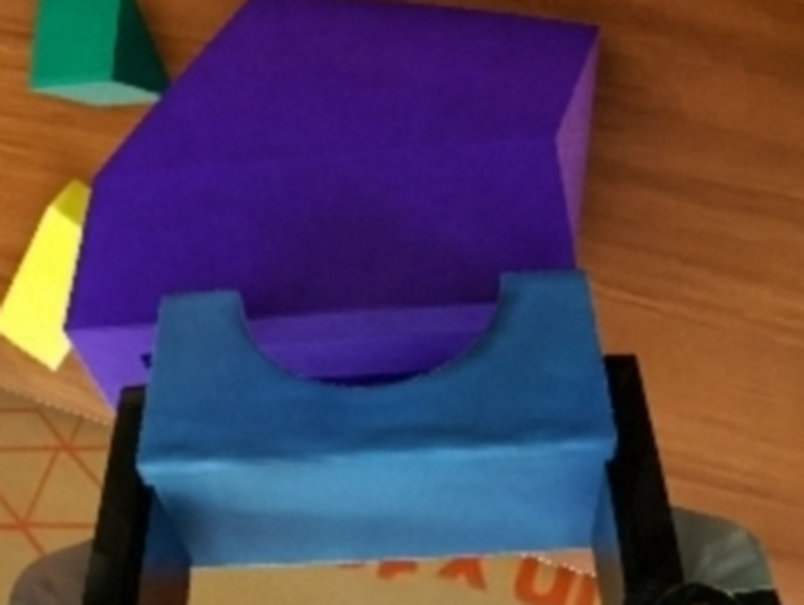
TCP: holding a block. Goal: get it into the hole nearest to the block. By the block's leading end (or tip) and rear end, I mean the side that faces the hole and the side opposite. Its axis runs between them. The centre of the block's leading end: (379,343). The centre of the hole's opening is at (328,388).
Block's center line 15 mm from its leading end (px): (380,425)
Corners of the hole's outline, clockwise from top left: (138,354), (501,329), (500,419), (184,438)
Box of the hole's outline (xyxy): [138, 329, 501, 438]
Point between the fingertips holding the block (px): (380,385)
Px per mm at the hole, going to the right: 5.6
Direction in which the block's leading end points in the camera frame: [-0.03, -0.81, 0.58]
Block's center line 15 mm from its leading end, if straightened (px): (381,430)
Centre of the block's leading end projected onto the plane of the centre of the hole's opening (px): (378,291)
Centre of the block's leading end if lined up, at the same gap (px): (327,435)

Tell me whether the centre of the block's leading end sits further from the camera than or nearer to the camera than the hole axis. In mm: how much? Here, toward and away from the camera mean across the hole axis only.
Nearer, 28.9 mm

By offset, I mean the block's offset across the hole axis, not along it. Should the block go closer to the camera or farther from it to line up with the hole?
Farther

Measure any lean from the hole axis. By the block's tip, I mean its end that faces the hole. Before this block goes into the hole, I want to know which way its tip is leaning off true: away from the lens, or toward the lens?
Away from the lens

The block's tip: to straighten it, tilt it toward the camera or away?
Toward, by 5°.

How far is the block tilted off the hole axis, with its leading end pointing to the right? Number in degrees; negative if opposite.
0

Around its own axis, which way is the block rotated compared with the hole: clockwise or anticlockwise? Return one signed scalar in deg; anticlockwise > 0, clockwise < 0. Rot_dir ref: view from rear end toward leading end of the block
-1

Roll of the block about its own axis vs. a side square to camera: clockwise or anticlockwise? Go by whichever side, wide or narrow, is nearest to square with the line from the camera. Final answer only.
Anticlockwise
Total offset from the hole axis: 30.1 mm
